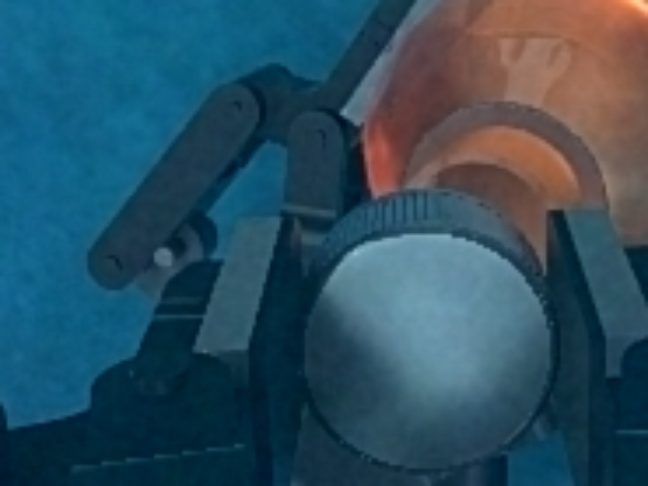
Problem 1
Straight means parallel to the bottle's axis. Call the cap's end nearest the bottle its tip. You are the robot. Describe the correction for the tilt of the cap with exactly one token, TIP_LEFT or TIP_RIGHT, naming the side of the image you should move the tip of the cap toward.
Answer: TIP_RIGHT

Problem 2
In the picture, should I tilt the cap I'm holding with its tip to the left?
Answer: No

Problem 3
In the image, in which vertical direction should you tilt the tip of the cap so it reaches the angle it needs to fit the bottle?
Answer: Up

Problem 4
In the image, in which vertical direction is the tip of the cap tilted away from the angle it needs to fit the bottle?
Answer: Down

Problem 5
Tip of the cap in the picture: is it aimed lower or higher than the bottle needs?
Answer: lower
